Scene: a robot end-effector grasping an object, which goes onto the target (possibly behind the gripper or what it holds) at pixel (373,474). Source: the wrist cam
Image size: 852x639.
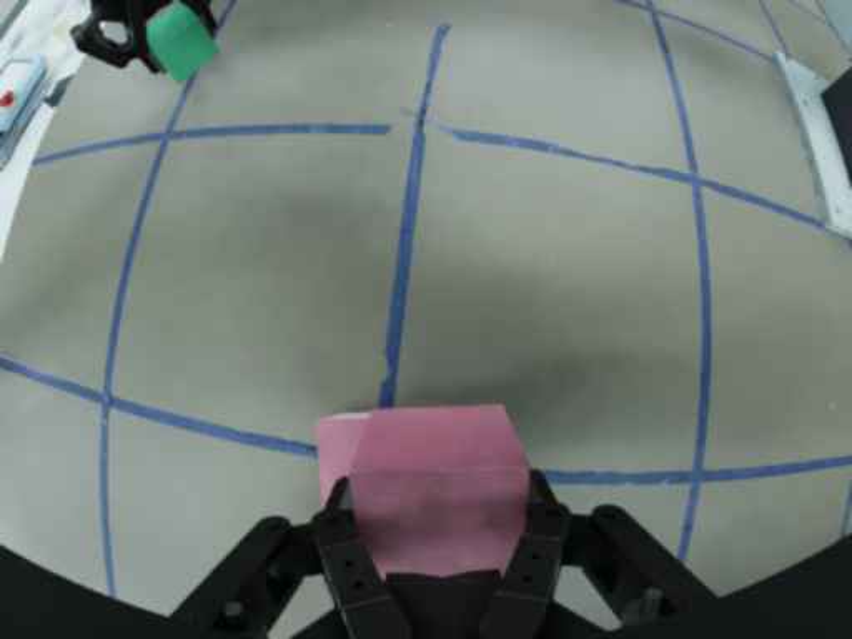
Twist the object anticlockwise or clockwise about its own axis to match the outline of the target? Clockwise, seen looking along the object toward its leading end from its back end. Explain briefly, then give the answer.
Across its leading end, its midline runs from [376, 463] to [501, 459]
Matched to the target, that would run from [376, 466] to [501, 457]
So it's rolled about 2° clockwise
Final answer: Anticlockwise
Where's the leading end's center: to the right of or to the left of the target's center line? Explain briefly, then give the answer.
Leading end at [438, 462], target at [373, 474]
Gap along the axis ≈ 17.2 mm
Pushed straight on, it lands at [438, 456]
Its miss has a component of 65.2 px to the right
Scale that way ≈ 1.96 px/mm
Offset = 65.2 / 1.96 = 33.3 mm
Final answer: Right
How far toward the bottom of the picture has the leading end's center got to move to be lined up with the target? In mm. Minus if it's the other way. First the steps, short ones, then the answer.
Leading end at [438, 462], target at [373, 474]
Gap along the axis ≈ 17.2 mm
Pushed straight on, it lands at [438, 456]
Its miss has a component of 18.5 px toward the top of the picture
Scale that way ≈ 1.88 px/mm
Offset = 18.5 / 1.88 = 9.8 mm
Final answer: 9.8
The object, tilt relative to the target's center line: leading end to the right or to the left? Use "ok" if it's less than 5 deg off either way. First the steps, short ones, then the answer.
Leading end at [438, 462]
50 mm back along its center line: [441, 526]
If it were straight, that would be at [441, 488]
The difference has a component of 0.3 px to the right
At about 2.82 px/mm, that's 0.3 / 2.82 = 0.1 mm
Its back end leans asin(0.1 / 50) = 0° that way
Final answer: ok
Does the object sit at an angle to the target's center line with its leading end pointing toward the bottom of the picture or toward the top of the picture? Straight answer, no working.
Up
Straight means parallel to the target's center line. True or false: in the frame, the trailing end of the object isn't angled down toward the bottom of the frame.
False
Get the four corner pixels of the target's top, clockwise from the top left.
[313, 420], [425, 414], [434, 524], [324, 527]
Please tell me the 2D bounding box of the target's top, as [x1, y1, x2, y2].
[313, 414, 434, 527]
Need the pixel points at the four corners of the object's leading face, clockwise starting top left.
[371, 408], [502, 403], [499, 508], [381, 512]
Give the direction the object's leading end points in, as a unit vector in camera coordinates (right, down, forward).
[0.01, -0.15, 0.99]
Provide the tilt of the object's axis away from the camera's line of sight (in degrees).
29 deg
